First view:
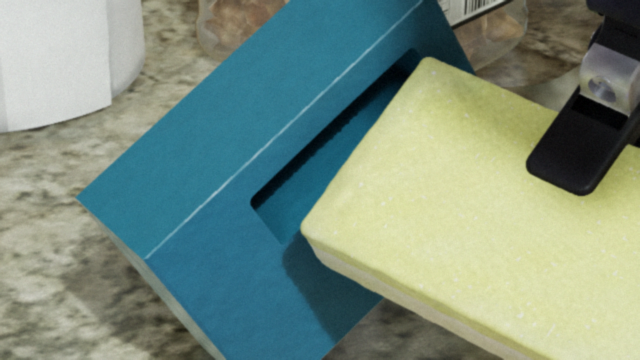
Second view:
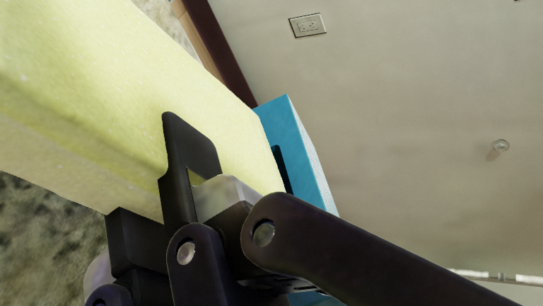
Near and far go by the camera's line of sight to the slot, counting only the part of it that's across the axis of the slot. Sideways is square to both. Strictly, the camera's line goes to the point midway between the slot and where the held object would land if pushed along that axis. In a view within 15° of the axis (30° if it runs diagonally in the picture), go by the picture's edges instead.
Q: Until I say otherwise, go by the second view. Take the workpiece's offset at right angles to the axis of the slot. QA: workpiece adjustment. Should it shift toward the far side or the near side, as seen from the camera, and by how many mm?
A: Far side, 1.4 mm
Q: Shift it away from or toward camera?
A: Away
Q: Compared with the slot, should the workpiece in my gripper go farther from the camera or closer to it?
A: It should go farther from the camera.
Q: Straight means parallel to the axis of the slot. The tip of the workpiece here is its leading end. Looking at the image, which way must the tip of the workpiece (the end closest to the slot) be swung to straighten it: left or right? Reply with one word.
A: left
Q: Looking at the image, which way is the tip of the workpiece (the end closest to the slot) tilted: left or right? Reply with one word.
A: right
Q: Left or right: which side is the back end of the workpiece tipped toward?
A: Left
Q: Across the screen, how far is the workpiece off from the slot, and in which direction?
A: 1.1 mm to the right
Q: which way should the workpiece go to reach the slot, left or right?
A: left
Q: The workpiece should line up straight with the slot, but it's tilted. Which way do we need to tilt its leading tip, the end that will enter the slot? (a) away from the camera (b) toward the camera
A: b
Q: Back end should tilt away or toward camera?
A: away
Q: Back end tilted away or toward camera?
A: toward
